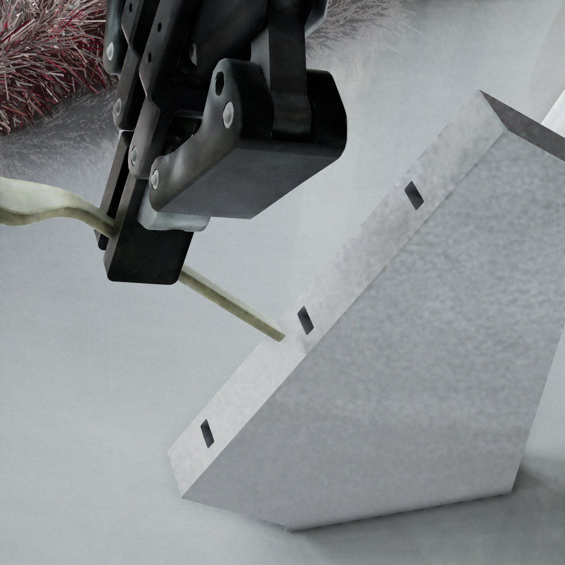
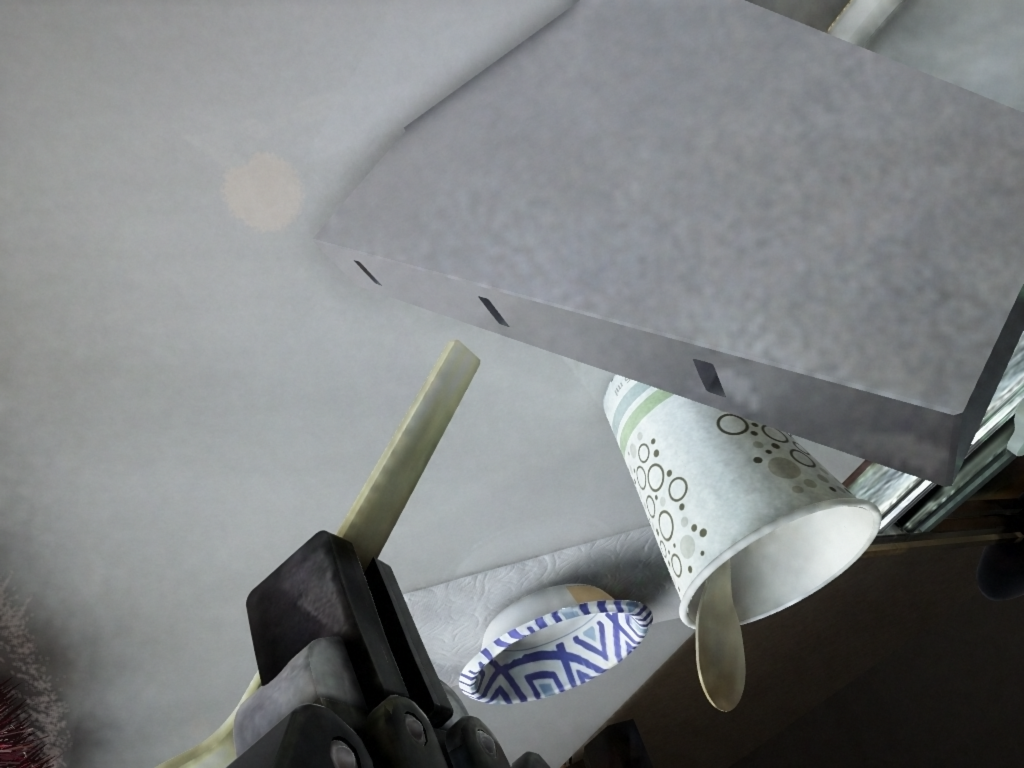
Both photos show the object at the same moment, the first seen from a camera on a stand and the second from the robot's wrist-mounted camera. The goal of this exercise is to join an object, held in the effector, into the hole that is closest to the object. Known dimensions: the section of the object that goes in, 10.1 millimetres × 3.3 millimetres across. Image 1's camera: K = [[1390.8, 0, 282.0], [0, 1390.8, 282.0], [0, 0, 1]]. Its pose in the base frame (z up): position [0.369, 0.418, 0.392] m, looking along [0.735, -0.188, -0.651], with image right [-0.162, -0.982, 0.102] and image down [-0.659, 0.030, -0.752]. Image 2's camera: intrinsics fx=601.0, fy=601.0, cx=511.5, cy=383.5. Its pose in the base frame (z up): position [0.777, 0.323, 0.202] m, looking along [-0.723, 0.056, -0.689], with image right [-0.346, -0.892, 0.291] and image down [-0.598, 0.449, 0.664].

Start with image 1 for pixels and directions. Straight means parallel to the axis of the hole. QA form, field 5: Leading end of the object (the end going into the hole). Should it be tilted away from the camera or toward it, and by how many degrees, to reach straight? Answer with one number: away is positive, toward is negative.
-5°
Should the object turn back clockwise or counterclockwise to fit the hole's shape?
clockwise
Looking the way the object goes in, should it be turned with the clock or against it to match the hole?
With it
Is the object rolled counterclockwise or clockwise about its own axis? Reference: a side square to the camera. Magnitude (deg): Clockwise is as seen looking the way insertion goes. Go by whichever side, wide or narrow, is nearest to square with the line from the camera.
Clockwise, 14 degrees
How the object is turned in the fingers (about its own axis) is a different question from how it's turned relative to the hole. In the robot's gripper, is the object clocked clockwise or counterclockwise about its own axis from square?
Counterclockwise
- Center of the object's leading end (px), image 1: [277, 332]
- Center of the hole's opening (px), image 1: [305, 320]
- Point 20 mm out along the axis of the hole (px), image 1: [257, 302]
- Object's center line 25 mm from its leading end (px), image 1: [224, 299]
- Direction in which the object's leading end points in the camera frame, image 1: [0.64, 0.42, 0.64]
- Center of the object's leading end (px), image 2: [465, 350]
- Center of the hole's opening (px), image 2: [493, 311]
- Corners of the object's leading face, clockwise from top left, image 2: [448, 338], [456, 338], [482, 361], [474, 361]
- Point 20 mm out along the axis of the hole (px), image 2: [443, 379]
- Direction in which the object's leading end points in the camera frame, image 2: [0.43, -0.83, 0.36]
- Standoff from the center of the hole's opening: 9.8 mm
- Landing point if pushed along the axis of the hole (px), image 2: [488, 318]
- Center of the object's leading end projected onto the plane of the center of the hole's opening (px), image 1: [300, 340]
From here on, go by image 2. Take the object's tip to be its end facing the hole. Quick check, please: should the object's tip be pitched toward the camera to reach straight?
Yes
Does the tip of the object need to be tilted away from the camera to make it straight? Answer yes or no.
no
